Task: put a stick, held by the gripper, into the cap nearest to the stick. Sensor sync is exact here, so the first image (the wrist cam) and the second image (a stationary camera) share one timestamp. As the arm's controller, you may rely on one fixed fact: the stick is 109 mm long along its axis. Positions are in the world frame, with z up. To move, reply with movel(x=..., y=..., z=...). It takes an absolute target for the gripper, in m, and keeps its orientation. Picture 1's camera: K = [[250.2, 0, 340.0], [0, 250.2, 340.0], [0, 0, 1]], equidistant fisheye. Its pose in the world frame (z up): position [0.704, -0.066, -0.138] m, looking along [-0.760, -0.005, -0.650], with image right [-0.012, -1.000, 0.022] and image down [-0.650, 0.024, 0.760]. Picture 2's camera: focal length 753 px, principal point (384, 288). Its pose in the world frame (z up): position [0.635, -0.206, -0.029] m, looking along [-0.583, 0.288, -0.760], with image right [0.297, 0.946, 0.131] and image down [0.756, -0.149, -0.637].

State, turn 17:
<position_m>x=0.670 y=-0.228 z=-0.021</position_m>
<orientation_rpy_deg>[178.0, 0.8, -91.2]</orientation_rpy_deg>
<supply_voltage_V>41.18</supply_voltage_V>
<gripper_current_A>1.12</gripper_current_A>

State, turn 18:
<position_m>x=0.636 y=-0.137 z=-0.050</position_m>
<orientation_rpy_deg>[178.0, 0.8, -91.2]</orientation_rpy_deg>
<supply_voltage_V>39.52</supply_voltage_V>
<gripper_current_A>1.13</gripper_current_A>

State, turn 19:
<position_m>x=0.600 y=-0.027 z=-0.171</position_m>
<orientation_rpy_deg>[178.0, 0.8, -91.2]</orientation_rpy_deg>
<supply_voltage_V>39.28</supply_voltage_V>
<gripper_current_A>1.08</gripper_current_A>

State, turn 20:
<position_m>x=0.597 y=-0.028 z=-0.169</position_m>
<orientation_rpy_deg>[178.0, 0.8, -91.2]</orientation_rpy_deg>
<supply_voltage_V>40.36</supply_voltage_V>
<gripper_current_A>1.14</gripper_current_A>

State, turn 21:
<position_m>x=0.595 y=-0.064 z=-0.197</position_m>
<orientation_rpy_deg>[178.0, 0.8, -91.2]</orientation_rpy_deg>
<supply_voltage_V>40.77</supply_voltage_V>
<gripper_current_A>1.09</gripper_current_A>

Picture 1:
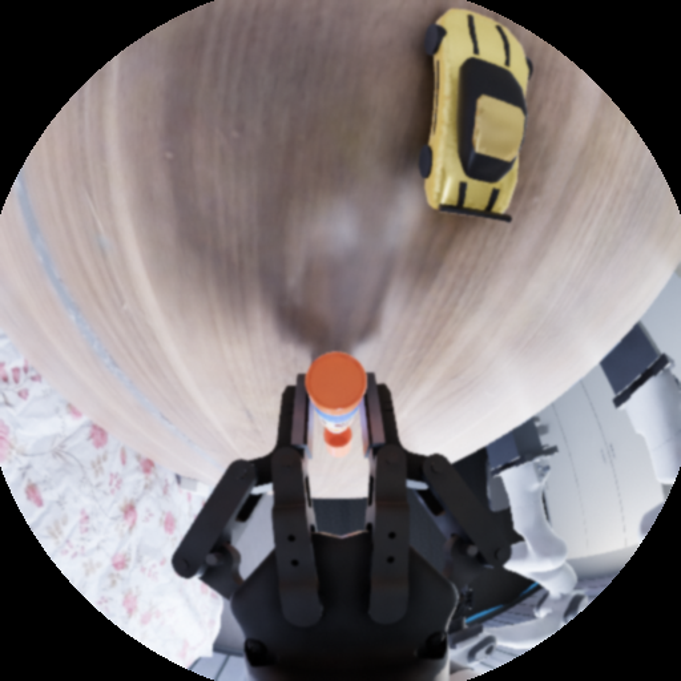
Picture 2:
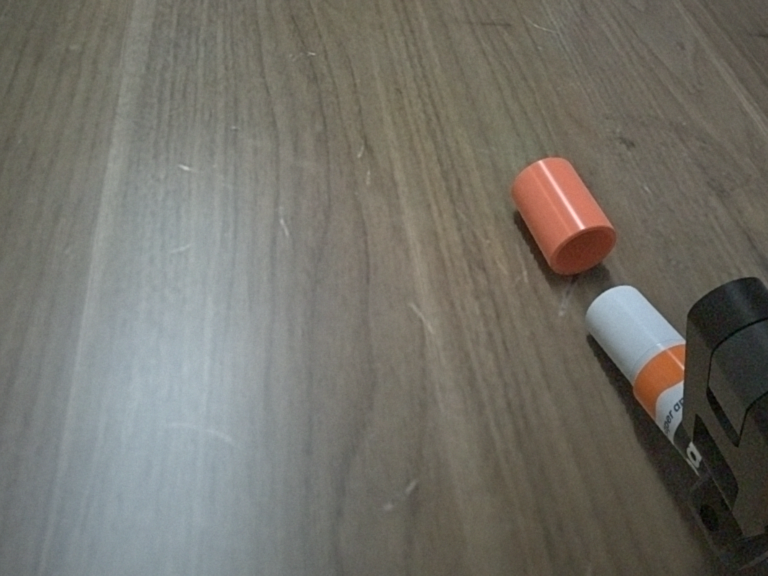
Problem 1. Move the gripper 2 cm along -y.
movel(x=0.595, y=-0.084, z=-0.197)
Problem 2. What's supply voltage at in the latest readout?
40.77 V
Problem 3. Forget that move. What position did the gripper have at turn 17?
x=0.670 y=-0.228 z=-0.021
